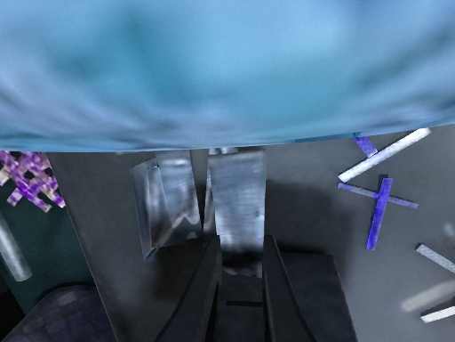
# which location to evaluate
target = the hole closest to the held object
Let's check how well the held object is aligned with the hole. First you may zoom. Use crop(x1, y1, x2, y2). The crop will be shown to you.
crop(90, 92, 340, 342)
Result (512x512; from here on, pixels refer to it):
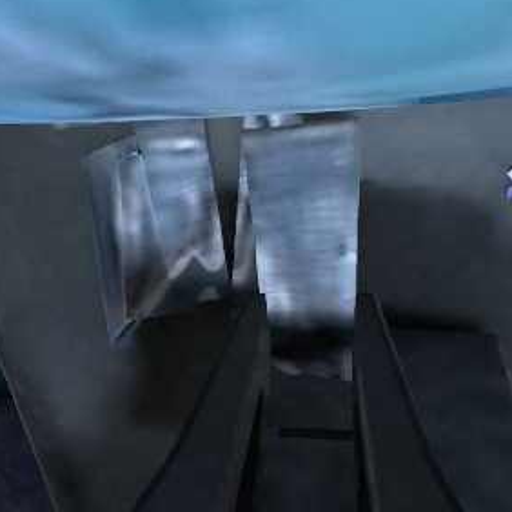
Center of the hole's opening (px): [320, 434]
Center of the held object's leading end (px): [311, 377]
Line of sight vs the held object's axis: 29.2°
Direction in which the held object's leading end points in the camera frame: [0.06, 0.75, 0.66]
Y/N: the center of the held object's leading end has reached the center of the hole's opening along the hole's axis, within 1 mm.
No
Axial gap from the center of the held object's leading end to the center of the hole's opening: 17.7 mm
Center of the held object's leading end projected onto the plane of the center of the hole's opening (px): [313, 441]
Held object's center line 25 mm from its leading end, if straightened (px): [308, 271]
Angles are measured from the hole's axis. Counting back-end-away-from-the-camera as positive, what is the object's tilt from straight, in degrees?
-16.4 degrees
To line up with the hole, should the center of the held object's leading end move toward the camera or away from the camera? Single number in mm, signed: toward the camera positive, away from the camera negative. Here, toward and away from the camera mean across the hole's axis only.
-1.9
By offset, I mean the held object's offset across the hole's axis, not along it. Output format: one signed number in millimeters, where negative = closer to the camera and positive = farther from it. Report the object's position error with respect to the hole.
-1.9
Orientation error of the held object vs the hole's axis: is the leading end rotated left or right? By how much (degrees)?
Right, 0.5°
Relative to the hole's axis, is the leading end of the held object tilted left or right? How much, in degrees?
Right, 0.5°
